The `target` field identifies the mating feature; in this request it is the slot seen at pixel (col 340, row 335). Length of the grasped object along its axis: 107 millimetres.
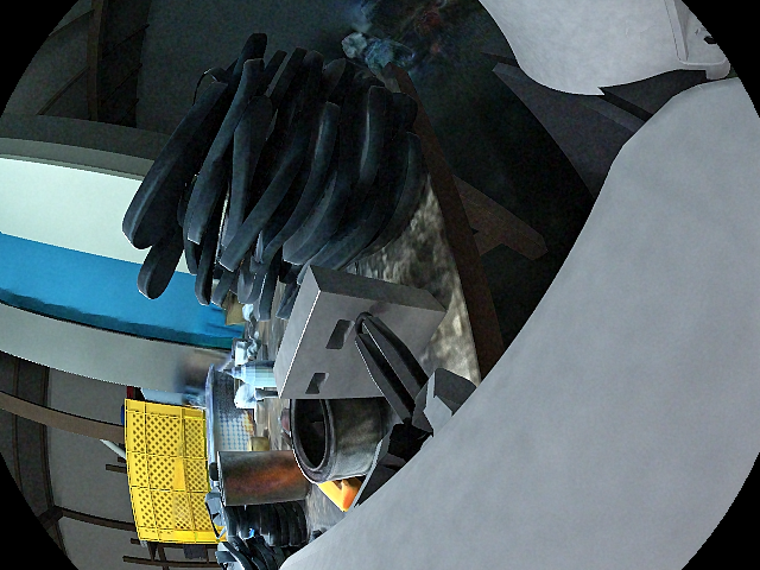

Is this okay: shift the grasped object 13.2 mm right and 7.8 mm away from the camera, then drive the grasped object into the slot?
No. That move goes the wrong way. Tilt the grasped object's tail end 3.3° left, pivoting on its leading end. Shift the grasped object 13.2 mm left and 7.8 mm away from the camera. Then push it straight in.
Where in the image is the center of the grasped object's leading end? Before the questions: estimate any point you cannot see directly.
(358, 317)
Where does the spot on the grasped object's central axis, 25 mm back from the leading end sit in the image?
(380, 349)
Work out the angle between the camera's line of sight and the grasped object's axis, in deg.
46.8
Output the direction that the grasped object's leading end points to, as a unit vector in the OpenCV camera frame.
[-0.46, -0.53, 0.72]
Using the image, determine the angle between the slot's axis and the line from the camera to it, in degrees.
46.2
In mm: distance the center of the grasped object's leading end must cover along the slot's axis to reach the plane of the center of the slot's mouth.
1.5 mm
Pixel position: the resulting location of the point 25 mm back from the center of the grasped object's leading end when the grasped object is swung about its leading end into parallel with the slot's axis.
(376, 349)
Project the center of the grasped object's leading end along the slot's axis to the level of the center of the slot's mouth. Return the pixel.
(357, 315)
